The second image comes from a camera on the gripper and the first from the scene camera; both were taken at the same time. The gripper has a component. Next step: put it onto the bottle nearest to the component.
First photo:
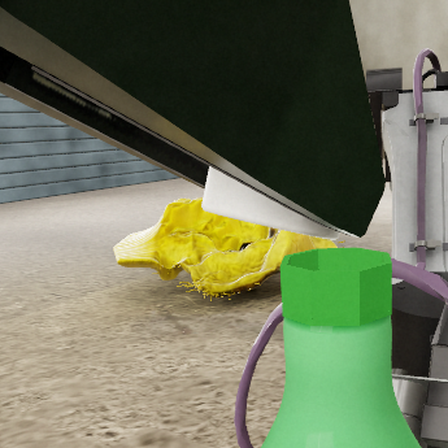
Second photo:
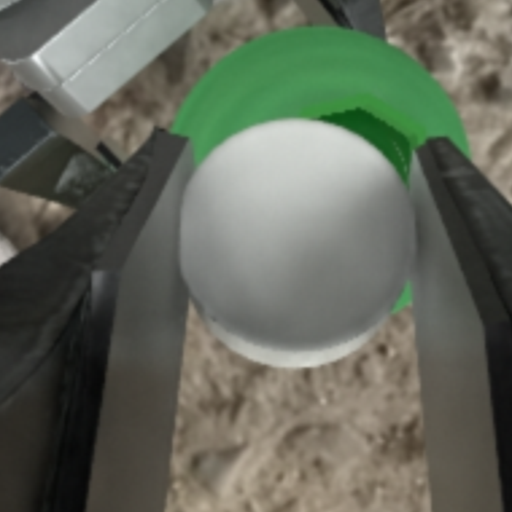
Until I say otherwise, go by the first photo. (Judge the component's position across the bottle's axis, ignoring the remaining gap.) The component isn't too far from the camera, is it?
Yes, it is.
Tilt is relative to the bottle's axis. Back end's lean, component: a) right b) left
a
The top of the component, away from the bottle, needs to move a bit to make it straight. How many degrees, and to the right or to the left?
15.2° to the left
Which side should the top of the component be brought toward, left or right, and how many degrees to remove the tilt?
Left, 15.2°
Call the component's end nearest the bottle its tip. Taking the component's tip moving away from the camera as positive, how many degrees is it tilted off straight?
-8.3°
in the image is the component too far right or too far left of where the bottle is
too far left
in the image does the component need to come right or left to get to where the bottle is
right
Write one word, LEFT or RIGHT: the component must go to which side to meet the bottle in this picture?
RIGHT
